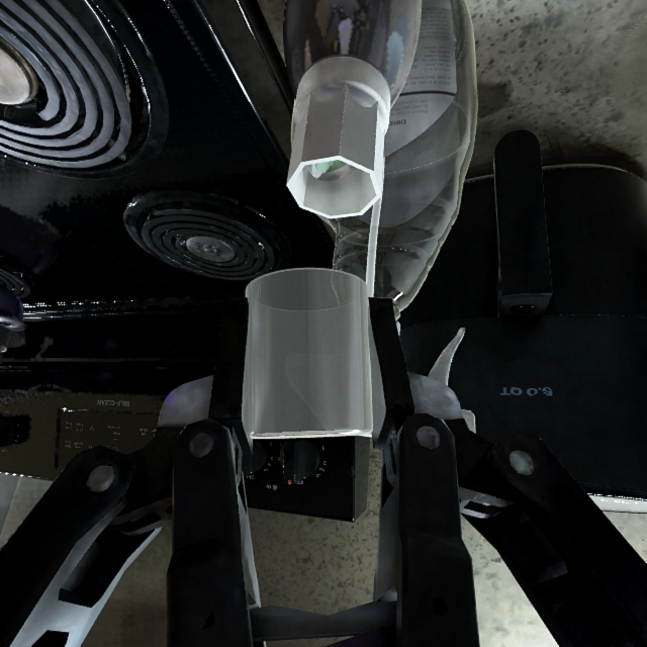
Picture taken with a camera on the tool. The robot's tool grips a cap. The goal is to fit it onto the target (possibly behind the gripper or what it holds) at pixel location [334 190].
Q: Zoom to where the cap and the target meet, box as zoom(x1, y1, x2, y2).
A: zoom(140, 100, 530, 490)
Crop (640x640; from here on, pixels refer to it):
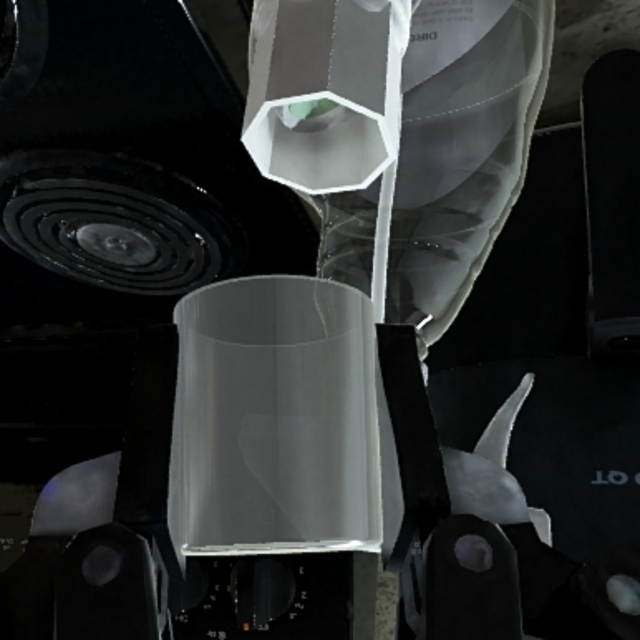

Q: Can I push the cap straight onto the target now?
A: Not yet. Tilt the cap's rear end 8° left and 4° closer to the camera, pivoting on its leading end. Move the cap 4.8 mm right and 4.1 mm closer to the camera. Then push it straight on.
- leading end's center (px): [274, 316]
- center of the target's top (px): [319, 148]
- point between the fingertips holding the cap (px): [275, 357]
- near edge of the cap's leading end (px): [278, 274]
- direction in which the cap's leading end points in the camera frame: [-0.04, -0.96, 0.28]
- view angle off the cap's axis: 69°
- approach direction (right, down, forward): [0.09, -0.93, 0.35]
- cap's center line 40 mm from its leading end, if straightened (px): [248, 543]
